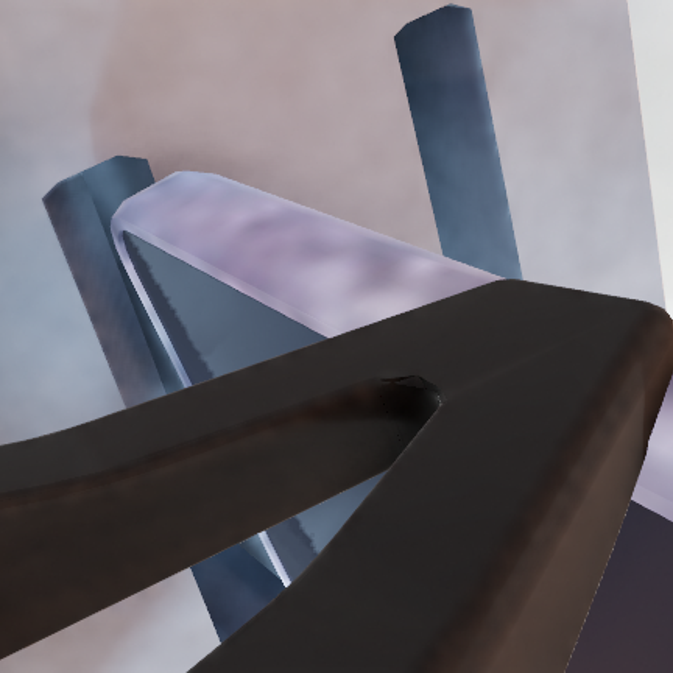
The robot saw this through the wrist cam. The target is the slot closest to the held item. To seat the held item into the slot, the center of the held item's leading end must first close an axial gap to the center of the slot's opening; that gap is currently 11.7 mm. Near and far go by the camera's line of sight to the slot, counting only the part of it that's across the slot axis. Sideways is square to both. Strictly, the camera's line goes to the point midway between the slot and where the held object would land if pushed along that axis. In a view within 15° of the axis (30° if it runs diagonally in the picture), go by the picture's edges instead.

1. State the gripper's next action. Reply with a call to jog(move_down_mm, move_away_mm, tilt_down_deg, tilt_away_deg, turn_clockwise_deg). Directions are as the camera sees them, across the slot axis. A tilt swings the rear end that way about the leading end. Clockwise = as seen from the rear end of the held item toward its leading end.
jog(4.6, -0.2, -2, 5, 5)
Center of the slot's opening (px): (188, 425)
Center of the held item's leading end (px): (250, 427)
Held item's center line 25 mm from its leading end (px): (345, 496)
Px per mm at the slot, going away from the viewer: 5.8
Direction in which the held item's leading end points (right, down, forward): [-0.51, -0.26, 0.82]
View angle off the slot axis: 35 degrees
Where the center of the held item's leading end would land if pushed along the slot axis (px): (208, 398)
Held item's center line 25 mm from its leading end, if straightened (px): (359, 499)
